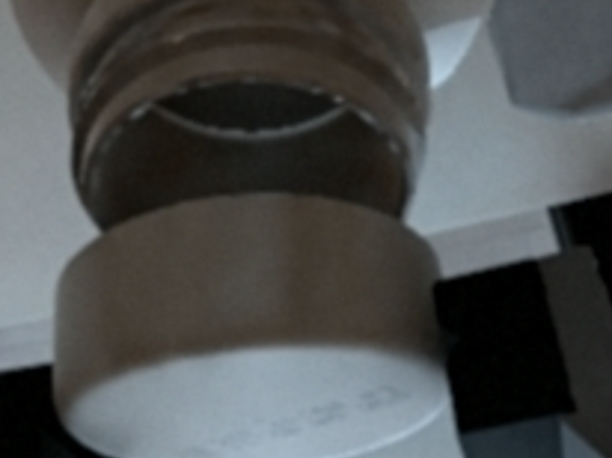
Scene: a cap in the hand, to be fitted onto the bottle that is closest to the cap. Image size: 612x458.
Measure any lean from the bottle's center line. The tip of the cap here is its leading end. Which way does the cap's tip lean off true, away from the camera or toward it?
Toward
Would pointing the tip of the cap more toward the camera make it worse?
Yes
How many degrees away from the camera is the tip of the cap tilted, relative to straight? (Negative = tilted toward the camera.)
-9°
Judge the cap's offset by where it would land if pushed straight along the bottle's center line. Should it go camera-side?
Yes.
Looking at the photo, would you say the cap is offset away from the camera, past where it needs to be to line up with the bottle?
Yes
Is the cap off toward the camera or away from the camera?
away from the camera
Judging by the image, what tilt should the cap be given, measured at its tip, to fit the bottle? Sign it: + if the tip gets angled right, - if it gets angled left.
3°
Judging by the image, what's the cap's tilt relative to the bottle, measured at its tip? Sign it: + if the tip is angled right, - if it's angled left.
-3°
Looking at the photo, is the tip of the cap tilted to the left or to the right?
To the left.
